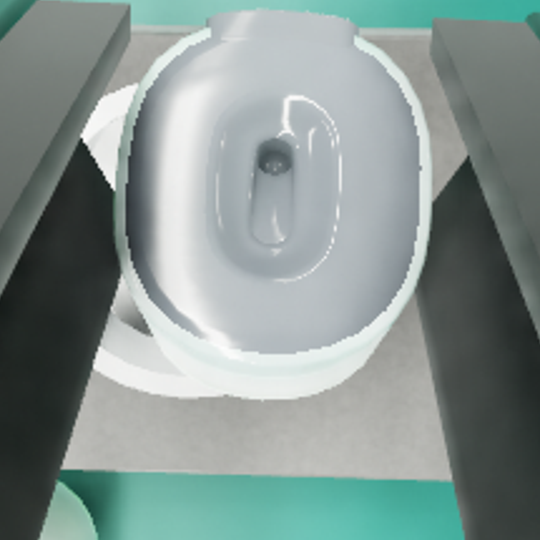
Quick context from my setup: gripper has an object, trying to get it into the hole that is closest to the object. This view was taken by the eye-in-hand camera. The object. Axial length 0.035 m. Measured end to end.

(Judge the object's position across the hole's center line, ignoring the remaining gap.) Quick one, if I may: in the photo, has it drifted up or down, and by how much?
Down, 0.8 mm
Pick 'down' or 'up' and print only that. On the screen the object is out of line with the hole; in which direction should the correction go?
up
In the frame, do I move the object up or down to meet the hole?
up
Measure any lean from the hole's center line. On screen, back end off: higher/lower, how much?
Higher, 22°
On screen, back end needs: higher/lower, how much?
Lower, 22°
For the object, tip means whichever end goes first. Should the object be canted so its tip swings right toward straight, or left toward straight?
Right
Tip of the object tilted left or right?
Left
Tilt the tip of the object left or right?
Right
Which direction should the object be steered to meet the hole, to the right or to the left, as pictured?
It should be steered to the left.
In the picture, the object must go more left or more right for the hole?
More left
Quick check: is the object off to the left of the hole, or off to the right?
It's off to the right.
